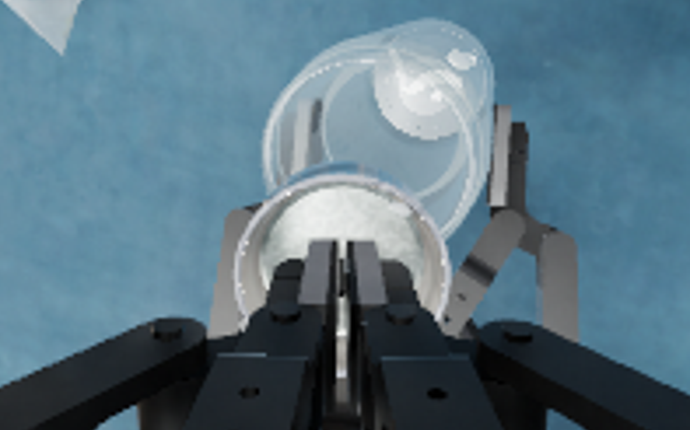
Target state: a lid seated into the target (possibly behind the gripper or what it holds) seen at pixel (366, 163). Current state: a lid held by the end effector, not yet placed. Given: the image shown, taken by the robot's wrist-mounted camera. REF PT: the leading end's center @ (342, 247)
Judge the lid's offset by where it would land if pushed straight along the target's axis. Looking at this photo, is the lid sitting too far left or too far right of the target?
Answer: It's sitting too far left.
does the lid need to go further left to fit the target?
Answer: no
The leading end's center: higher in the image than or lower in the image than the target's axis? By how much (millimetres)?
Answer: 19.5 mm lower
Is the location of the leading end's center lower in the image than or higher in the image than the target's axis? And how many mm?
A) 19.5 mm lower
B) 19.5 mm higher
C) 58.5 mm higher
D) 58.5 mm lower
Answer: A
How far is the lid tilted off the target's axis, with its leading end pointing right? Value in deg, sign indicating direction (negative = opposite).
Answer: -12
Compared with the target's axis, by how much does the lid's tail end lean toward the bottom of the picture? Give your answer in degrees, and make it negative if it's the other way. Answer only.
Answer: -1
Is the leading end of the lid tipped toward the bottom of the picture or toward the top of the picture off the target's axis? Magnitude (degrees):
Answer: 1° down
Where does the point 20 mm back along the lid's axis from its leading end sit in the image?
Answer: (342, 276)
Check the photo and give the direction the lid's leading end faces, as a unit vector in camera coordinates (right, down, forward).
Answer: [0.01, -0.25, 0.97]
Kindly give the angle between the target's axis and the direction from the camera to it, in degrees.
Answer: 17
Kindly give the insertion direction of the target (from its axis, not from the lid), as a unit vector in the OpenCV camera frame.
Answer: [0.22, -0.26, 0.94]
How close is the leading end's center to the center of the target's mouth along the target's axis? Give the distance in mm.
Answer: Unclear at this size: probably 5 to 25 mm. A closer look would settle it.
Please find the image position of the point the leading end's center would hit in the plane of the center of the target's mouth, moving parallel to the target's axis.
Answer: (353, 228)
